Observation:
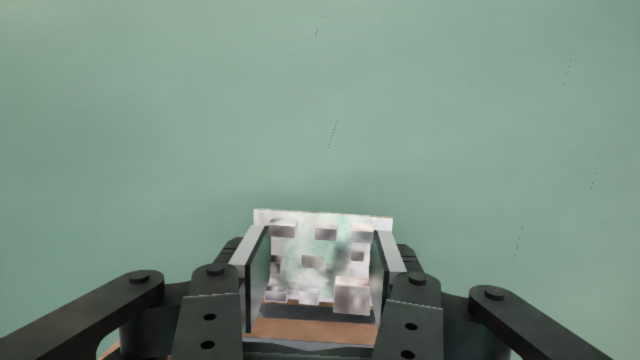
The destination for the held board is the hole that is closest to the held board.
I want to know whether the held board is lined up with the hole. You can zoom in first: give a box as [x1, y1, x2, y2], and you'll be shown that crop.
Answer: [160, 80, 440, 360]
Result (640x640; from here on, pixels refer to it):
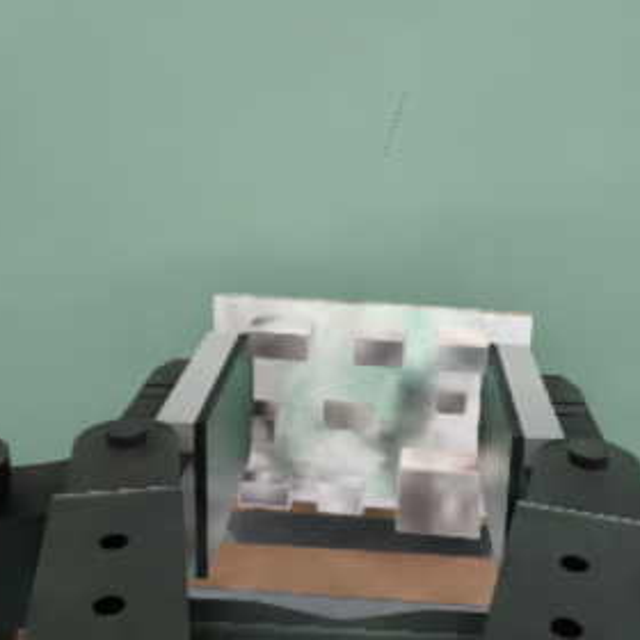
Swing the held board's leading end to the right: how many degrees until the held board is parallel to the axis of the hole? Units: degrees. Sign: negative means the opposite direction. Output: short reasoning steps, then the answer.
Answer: Leading end at (362, 516)
30 mm back along its center line: (367, 359)
If it were straight, that would be at (365, 348)
The difference has a component of 2.5 px to the right
At about 6.04 px/mm, that's 2.5 / 6.04 = 0.4 mm
Its rear end leans asin(0.4 / 30) = 1° that way, so its leading end points to the left
So: 1
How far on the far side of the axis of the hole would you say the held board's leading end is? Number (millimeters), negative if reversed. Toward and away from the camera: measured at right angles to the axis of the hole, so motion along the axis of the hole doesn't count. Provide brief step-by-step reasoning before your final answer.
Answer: Leading end at (362, 516), hole at (363, 533)
Gap along the axis ≈ 4.3 mm
Pushed straight in, it lands at (362, 540)
Its miss has a component of 6.5 px nearer to the camera
Scale that way ≈ 2.67 px/mm
Offset = 6.5 / 2.67 = 2.4 mm
So: -2.4
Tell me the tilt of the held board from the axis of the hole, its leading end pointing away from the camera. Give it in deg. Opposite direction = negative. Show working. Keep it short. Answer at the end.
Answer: If it were straight, the held board would be seen about 65° from end-on
It's seen about 55° from end-on
Its rear end leans 65 - 55 = 10° nearer to the camera, so its leading end points further from the camera
So: 10
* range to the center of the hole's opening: 17.6 cm
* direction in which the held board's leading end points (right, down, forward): [-0.03, 0.95, 0.32]
